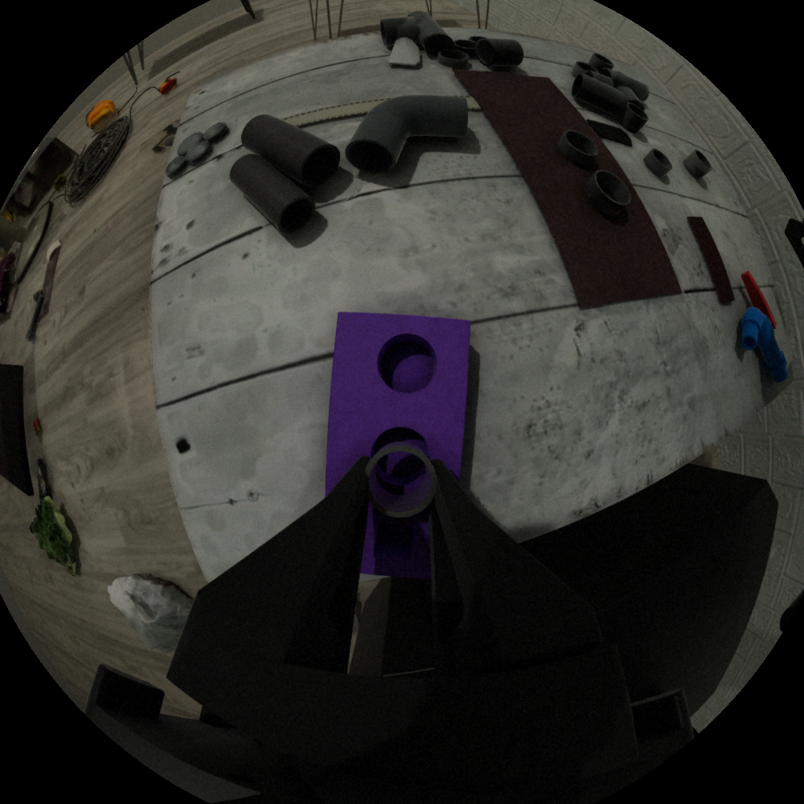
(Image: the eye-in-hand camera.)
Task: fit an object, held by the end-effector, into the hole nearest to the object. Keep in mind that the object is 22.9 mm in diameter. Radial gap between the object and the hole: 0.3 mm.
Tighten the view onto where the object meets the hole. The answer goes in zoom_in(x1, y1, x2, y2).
zoom_in(350, 410, 500, 560)
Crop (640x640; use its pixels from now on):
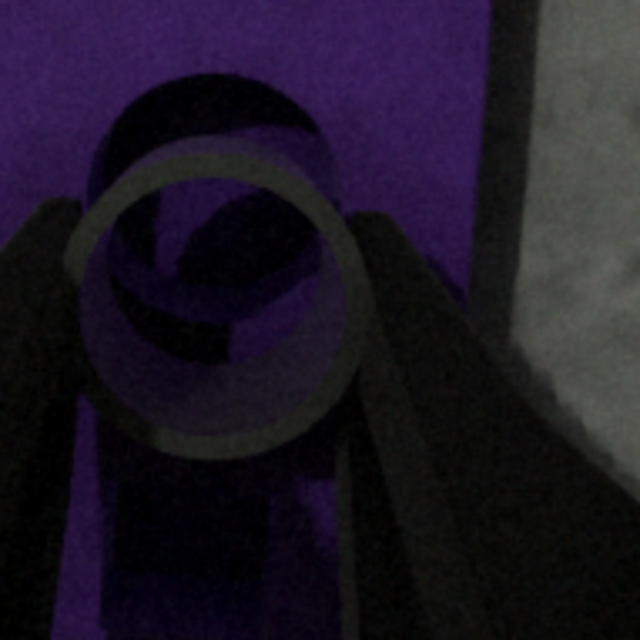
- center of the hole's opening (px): (213, 200)
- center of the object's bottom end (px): (214, 260)
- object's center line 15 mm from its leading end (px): (213, 288)
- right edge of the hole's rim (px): (341, 200)
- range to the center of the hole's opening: 12.2 cm
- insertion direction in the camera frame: [0.02, 0.01, 1.00]
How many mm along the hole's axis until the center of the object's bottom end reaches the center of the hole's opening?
Can't tell exactly when looking along the axis: probably 0 to 13 mm. A side view would settle it.
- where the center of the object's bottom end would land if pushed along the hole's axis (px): (215, 253)
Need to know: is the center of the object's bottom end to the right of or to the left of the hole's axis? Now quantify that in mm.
0.1 mm right
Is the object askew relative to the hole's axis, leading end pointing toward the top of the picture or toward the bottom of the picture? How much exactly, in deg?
4 degrees down
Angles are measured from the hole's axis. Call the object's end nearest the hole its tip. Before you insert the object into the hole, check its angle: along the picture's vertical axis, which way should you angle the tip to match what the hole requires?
Up
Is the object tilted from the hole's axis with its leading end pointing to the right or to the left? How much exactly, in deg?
1 degree left
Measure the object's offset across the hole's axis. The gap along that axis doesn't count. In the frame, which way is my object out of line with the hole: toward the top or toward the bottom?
bottom
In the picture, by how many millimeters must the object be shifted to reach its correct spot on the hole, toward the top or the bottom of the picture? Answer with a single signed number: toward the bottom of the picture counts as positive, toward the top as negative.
-5.1 mm
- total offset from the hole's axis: 5.1 mm
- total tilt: 4 degrees
